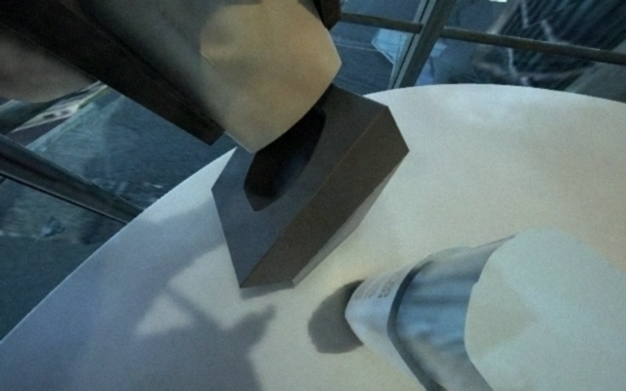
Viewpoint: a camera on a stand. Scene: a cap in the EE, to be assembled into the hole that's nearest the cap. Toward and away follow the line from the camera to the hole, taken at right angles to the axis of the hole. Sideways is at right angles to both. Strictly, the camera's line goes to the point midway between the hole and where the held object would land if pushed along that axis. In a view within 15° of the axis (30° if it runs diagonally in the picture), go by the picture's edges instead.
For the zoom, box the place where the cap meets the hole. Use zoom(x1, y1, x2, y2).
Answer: zoom(210, 0, 590, 380)
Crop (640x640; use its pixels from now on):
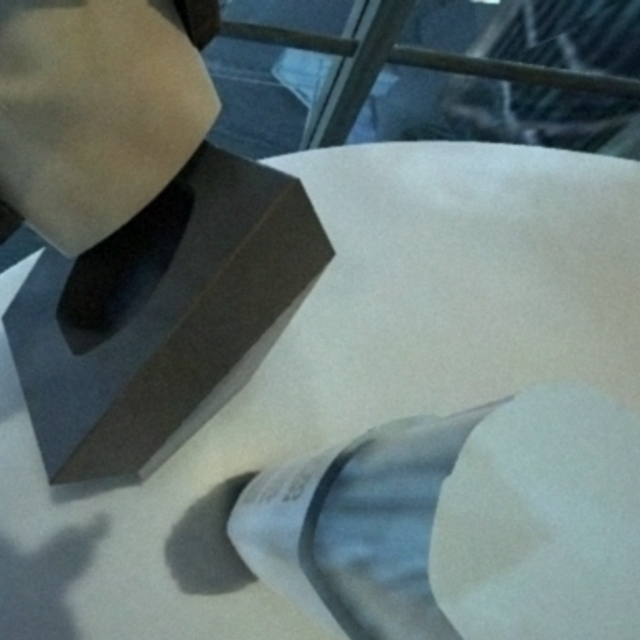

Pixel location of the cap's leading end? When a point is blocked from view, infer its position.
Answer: [130, 176]

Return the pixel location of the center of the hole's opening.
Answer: [115, 262]

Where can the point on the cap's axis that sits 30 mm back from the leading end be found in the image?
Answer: [10, 13]

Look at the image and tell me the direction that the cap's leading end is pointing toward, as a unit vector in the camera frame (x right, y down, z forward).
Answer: [0.51, 0.46, 0.73]

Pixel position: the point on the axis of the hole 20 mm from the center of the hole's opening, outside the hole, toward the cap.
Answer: [37, 219]

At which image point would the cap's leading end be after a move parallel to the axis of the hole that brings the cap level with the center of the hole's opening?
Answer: [148, 191]

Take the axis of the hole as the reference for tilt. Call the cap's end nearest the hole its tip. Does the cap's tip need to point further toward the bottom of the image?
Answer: No
